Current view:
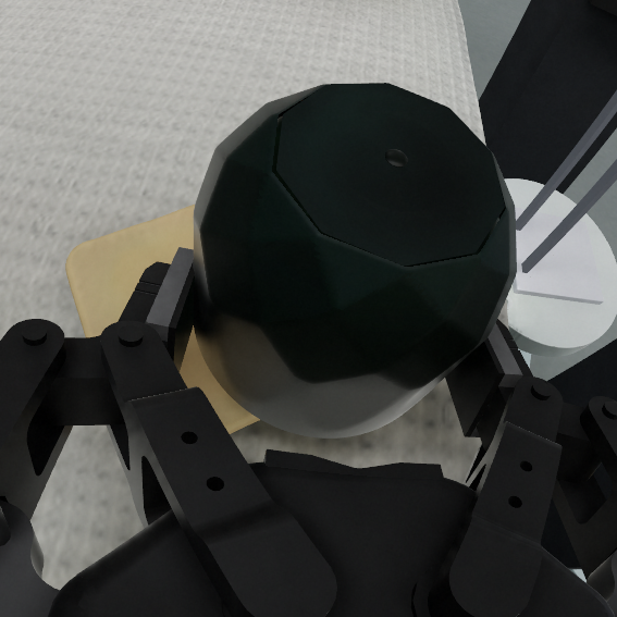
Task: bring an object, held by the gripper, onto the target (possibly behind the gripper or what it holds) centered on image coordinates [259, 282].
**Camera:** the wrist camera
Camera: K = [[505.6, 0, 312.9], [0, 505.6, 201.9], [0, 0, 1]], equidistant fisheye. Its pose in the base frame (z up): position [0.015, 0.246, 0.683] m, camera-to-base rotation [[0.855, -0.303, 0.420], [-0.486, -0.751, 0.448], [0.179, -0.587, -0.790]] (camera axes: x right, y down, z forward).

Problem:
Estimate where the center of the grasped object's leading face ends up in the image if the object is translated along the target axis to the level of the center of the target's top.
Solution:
(318,322)

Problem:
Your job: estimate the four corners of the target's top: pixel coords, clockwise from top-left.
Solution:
(56,248), (349,152), (459,305), (133,464)

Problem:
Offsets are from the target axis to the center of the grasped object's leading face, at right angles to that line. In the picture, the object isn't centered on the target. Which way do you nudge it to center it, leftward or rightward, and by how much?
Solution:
Leftward, 21.3 mm

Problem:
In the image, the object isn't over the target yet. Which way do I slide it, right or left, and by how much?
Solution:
Left, 21.3 mm

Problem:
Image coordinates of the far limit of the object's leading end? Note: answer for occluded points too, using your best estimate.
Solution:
(351,211)

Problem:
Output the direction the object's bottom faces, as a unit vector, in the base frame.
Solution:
[0.00, -0.01, -1.00]

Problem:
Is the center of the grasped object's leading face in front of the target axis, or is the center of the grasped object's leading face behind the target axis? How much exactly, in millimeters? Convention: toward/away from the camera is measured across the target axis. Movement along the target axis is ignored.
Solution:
in front, 6.9 mm

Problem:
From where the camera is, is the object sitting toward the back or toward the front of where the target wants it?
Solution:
front

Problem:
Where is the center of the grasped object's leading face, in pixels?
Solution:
(324,309)

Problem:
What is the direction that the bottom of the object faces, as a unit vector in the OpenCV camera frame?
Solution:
[-0.18, 0.60, 0.78]

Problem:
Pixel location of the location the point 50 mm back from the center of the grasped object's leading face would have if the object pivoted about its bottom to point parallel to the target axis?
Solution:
(371,211)

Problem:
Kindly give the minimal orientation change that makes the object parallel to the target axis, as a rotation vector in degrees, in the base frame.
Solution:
[1, 0, 0]

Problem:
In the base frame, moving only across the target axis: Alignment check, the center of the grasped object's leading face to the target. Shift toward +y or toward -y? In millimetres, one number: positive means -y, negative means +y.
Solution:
-19.8

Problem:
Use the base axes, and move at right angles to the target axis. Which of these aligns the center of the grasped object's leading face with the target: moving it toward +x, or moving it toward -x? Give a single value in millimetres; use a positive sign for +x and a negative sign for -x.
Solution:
-10.3
